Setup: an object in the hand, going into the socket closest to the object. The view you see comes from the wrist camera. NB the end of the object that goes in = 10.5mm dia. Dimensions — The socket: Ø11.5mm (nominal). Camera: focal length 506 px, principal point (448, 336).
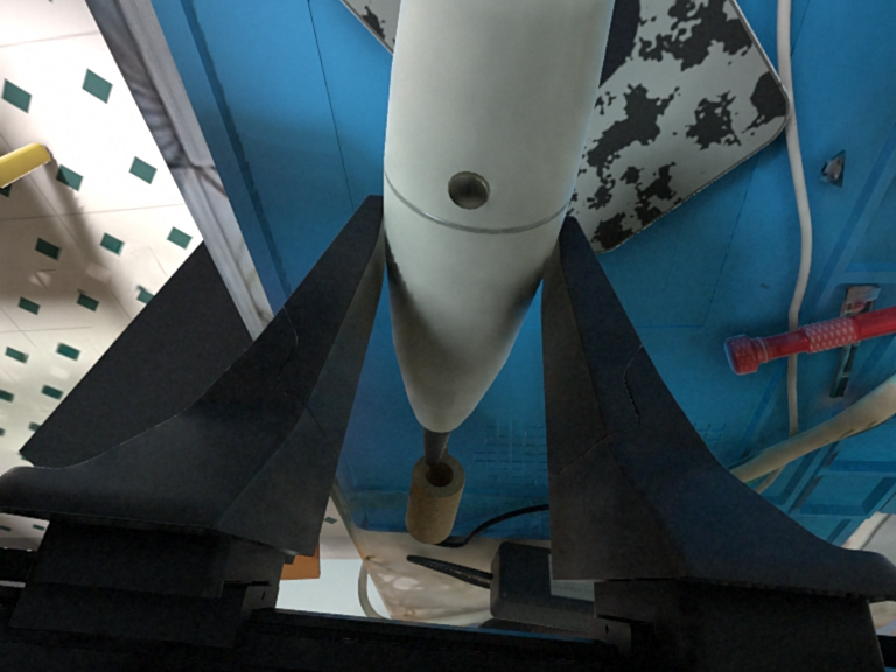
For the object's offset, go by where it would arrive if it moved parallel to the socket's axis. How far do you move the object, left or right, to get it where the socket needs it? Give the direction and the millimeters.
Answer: 3.9 mm right

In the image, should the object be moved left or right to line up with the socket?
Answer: Right

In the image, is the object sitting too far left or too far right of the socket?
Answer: Left

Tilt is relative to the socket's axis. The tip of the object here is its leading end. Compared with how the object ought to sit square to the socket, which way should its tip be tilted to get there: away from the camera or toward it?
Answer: Toward it

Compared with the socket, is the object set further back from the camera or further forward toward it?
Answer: Further back
